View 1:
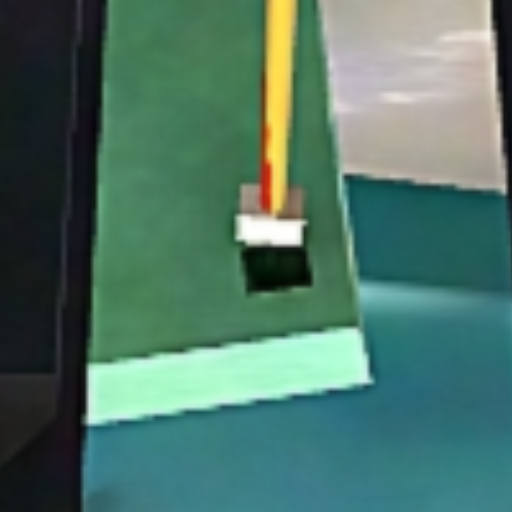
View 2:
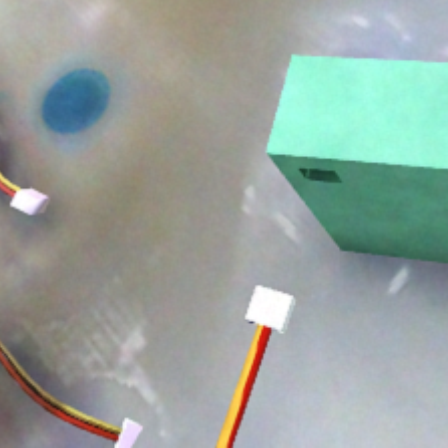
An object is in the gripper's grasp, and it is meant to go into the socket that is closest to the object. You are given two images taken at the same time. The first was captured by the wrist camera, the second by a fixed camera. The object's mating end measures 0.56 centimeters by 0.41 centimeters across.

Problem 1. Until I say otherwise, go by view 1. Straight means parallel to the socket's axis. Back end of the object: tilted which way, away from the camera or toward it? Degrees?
Toward the camera, 3°
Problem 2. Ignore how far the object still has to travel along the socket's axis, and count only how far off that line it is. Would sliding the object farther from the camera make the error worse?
No
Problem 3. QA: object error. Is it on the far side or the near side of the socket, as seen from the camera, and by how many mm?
Near side, 3 mm
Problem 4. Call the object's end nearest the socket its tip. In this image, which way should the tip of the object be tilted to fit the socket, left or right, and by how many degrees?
Right, 6 degrees
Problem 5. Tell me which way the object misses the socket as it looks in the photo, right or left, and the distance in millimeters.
Right, 1 millimeter
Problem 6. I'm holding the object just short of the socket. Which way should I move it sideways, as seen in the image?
Left.
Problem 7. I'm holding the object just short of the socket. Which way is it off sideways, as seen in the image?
Right.
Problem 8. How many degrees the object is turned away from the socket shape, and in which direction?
10° clockwise
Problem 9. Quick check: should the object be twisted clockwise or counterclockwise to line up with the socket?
counterclockwise
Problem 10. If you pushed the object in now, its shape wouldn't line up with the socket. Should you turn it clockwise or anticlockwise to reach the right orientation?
Turn it anticlockwise.
